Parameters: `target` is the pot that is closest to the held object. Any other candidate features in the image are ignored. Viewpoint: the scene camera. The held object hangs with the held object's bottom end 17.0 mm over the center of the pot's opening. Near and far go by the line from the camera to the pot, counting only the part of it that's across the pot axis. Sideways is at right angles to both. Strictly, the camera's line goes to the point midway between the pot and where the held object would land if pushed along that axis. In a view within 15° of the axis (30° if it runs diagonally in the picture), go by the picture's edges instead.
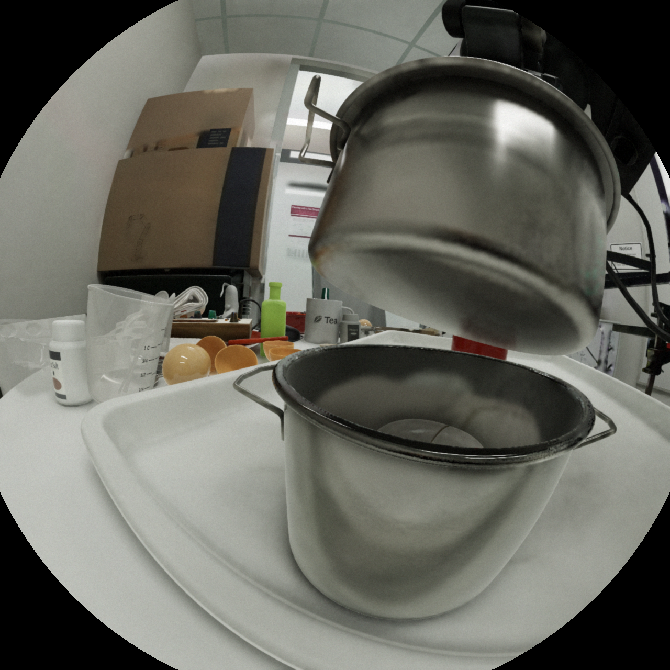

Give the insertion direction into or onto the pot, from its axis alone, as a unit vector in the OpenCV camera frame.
[-0.07, 0.99, 0.12]
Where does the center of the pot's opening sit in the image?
(438, 371)
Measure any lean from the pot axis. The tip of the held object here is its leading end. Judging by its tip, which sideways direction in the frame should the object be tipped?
Right
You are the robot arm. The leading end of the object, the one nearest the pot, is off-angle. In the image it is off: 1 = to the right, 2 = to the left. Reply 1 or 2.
2
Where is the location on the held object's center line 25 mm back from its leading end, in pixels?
(463, 240)
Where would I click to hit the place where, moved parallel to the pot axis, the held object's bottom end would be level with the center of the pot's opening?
(438, 372)
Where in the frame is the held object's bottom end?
(445, 315)
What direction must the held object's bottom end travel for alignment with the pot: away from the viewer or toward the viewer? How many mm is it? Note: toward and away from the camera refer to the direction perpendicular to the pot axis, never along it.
2 mm away
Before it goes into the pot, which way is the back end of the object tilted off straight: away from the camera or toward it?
The back end is tilted 12° away from the camera.
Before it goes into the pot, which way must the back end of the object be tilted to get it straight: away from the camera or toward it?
The back end must be tilted 12° toward the camera.
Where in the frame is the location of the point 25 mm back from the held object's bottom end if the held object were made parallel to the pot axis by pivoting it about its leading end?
(449, 231)
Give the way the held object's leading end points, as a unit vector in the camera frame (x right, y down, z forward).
[-0.32, 0.95, 0.02]
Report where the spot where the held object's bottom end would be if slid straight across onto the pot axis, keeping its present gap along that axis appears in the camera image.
(445, 315)
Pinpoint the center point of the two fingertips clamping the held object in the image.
(450, 261)
